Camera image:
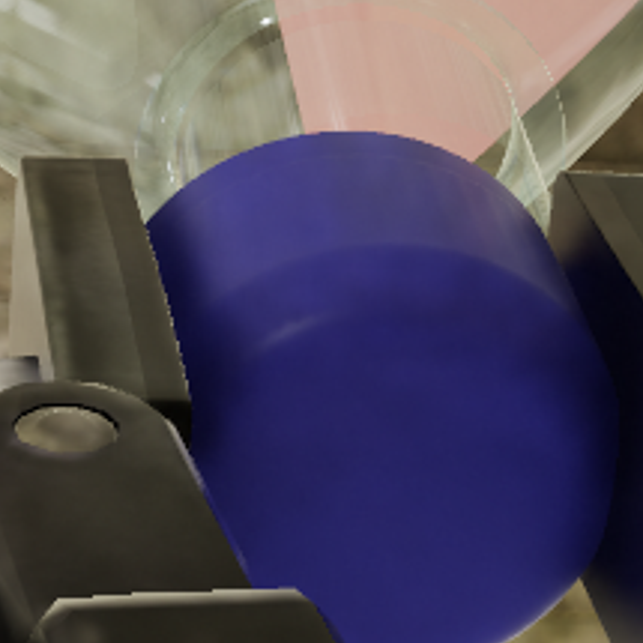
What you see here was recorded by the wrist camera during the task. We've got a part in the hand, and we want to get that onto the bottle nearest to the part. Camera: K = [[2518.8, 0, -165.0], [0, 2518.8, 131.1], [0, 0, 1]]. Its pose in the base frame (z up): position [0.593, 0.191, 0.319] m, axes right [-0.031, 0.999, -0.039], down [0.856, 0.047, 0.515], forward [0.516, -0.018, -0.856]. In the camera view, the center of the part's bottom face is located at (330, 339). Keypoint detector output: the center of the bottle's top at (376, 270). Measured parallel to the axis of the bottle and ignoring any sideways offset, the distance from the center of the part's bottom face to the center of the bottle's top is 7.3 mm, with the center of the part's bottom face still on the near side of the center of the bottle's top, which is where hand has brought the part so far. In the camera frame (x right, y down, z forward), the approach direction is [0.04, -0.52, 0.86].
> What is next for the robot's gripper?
Swing the part's tail end 3.0° left and 5.9° away from the camera, pivoting on its leading end. Shift the part 4.1 mm right. Then guide it straight on.

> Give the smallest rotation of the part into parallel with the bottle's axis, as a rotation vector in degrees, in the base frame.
[1, 7, 0]

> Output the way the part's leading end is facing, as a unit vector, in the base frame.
[0.11, -0.02, -0.99]

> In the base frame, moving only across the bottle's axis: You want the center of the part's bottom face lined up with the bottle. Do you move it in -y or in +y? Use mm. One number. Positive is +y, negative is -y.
4.0

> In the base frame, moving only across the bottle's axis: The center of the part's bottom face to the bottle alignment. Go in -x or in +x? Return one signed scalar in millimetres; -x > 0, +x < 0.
0.8

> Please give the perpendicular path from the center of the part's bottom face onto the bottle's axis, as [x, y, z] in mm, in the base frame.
[-0.8, 4.0, 0.0]
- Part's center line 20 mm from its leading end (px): (383, 503)
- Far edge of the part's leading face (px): (377, 528)
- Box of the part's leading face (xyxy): [97, 128, 564, 535]
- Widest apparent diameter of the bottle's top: 375 px
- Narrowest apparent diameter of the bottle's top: 301 px
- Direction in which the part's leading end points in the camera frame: [0.02, -0.41, 0.91]
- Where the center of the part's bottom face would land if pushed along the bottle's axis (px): (316, 277)
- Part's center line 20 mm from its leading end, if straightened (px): (372, 533)
